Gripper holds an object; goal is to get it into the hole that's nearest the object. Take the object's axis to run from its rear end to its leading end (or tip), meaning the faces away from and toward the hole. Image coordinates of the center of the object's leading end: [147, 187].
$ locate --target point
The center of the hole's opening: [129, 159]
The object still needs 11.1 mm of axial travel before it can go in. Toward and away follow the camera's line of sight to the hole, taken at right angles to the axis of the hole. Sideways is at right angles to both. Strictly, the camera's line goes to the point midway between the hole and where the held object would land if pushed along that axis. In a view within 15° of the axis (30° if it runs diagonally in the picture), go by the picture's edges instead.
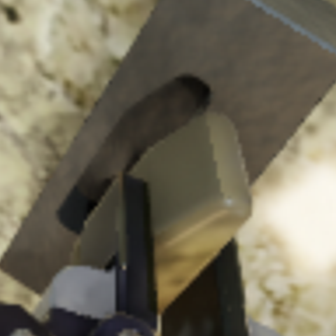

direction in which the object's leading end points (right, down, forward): [0.02, -0.61, 0.79]
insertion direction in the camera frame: [0.31, -0.38, 0.87]
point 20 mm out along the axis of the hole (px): [106, 201]
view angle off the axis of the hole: 32°
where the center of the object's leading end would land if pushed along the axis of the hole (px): [157, 164]
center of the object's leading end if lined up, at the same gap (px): [117, 181]
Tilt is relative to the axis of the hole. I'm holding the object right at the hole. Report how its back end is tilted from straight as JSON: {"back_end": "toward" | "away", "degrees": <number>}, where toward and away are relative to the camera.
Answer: {"back_end": "away", "degrees": 8}
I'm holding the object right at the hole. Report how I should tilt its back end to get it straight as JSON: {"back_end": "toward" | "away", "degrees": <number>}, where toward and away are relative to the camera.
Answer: {"back_end": "toward", "degrees": 8}
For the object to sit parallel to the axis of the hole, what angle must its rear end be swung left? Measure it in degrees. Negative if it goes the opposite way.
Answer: +20
